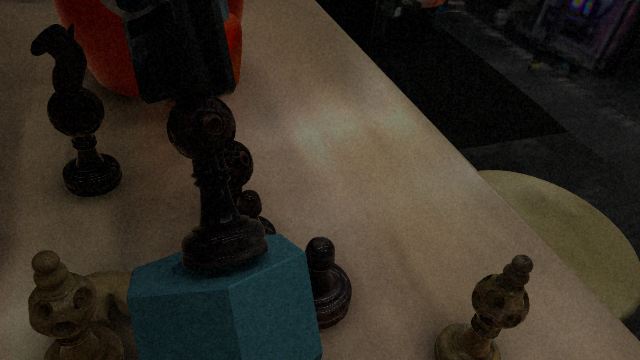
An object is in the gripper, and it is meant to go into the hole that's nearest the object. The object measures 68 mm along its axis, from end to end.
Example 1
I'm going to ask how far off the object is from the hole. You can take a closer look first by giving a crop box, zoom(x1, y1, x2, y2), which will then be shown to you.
zoom(40, 20, 380, 360)
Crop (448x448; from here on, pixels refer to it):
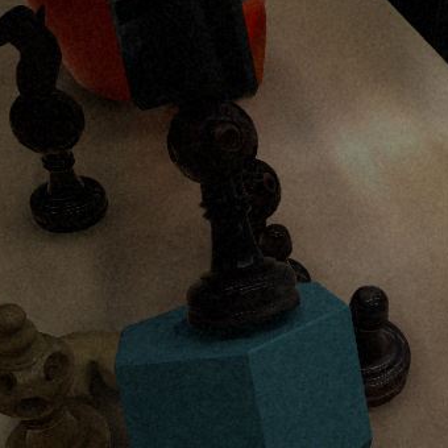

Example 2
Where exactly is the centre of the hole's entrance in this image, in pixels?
[230, 316]

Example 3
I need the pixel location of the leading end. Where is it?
[246, 312]

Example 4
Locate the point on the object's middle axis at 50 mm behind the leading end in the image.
[207, 114]

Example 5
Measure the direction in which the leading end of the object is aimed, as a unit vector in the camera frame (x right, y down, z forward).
[0.17, 0.98, 0.10]

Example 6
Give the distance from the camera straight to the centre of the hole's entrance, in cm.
16.8 cm

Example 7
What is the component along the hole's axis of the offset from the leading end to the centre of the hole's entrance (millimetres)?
3 mm

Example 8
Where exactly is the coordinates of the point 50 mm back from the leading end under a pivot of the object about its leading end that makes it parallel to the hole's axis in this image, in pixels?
[207, 113]

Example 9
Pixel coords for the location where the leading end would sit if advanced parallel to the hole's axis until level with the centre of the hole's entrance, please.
[248, 323]

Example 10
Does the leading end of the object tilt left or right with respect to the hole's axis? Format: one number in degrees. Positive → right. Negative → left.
0

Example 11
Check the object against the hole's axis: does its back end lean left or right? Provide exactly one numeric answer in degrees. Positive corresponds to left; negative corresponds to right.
0

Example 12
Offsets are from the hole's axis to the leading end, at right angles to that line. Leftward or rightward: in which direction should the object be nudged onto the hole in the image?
Leftward

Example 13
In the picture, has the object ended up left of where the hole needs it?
No

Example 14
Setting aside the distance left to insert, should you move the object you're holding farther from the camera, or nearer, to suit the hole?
Farther

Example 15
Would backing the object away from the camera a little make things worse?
No
